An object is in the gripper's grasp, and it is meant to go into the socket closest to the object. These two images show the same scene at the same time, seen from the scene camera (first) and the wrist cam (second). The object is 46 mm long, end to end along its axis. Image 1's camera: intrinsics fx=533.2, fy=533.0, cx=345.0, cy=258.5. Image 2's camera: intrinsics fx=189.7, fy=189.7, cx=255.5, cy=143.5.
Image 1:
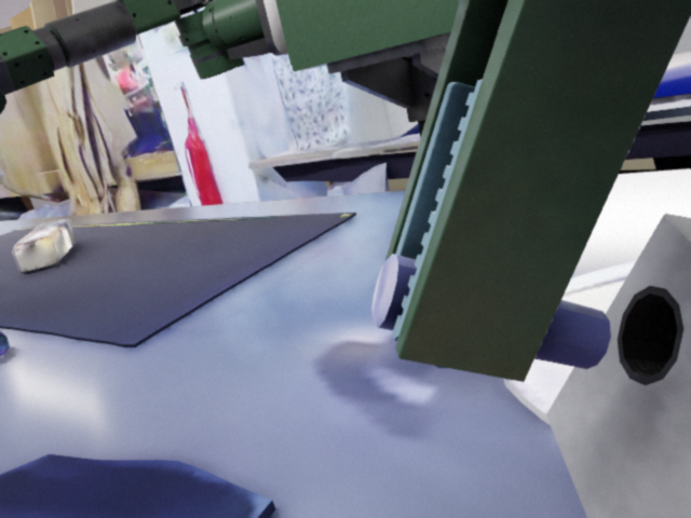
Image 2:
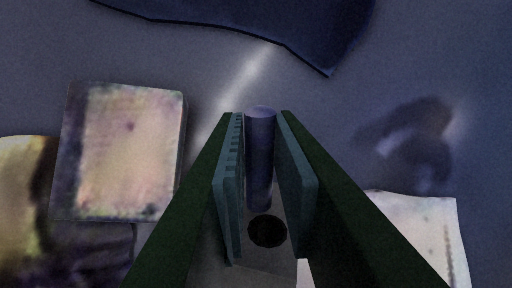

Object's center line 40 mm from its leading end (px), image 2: (259, 124)
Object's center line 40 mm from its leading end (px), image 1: (411, 300)
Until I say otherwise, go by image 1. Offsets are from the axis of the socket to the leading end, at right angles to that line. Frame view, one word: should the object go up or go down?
up
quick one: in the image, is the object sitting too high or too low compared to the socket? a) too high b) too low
b
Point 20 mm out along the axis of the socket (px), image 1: (560, 323)
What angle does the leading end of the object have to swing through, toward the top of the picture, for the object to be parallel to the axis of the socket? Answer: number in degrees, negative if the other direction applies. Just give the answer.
4
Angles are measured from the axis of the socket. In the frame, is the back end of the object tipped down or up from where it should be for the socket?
up
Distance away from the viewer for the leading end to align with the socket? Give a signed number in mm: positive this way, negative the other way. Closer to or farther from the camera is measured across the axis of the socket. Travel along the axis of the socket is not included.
3.9
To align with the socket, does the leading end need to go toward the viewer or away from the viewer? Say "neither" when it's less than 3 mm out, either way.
Away
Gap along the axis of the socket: 14.3 mm
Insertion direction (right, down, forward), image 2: [-0.02, 0.94, 0.35]
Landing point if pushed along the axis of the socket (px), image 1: (658, 348)
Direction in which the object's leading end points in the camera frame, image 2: [0.00, 0.90, 0.43]
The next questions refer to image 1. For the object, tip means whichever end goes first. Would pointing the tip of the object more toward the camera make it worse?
No
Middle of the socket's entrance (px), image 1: (647, 335)
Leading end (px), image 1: (594, 339)
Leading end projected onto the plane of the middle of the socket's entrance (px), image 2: (258, 228)
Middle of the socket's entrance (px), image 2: (267, 229)
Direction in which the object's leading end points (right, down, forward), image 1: [0.96, 0.22, 0.16]
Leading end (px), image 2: (259, 204)
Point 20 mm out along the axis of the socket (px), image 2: (269, 195)
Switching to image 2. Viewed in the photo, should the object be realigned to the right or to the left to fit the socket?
Right
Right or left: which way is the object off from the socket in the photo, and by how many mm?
Left, 4.6 mm
